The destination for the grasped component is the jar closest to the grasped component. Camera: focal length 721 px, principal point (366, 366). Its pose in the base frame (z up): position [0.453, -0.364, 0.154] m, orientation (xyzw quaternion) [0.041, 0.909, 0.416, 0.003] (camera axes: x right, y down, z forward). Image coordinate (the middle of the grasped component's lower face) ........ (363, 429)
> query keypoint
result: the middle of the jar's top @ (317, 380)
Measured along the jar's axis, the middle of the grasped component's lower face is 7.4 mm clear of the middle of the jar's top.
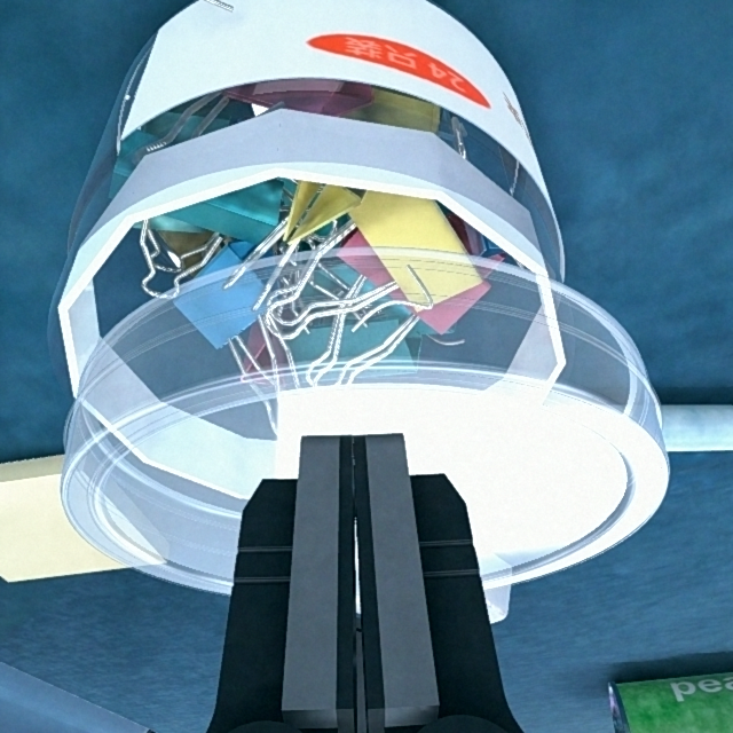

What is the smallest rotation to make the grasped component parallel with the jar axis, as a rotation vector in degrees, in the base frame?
[7, 0, 0]
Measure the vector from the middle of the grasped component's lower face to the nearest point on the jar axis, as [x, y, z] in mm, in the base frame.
[8.2, -6.5, 0.0]
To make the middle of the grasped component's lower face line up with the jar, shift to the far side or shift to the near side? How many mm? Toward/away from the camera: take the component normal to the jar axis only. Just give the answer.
Near side, 5.6 mm
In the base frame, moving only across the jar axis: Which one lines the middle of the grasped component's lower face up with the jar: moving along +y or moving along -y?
-y
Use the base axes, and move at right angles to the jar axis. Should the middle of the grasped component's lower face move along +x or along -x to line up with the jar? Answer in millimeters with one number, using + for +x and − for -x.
8.2
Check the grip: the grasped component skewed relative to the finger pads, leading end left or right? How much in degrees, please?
Unclear from this view: somewhere between 11.0° left and 52.0° right. A closer look or another angle would help.
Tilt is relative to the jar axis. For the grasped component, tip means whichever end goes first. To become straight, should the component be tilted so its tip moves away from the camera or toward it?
It should be tilted so its tip moves away from the camera.
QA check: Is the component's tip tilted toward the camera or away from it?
The tip is tilted 7.5° toward the camera.
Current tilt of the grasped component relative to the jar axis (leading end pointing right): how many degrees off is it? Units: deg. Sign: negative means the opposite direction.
-0.4
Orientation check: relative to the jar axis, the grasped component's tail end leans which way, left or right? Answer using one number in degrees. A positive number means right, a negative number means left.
0.4
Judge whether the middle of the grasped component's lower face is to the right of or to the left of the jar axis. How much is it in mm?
Right, 8.8 mm
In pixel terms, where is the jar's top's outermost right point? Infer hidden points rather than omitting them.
(560, 378)
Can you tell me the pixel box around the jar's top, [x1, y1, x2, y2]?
[58, 177, 560, 503]
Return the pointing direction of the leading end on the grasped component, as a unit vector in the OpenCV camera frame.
[-0.03, -0.83, 0.55]
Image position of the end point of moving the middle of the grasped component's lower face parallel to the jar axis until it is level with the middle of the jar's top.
(362, 398)
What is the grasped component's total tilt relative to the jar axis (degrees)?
7.5°
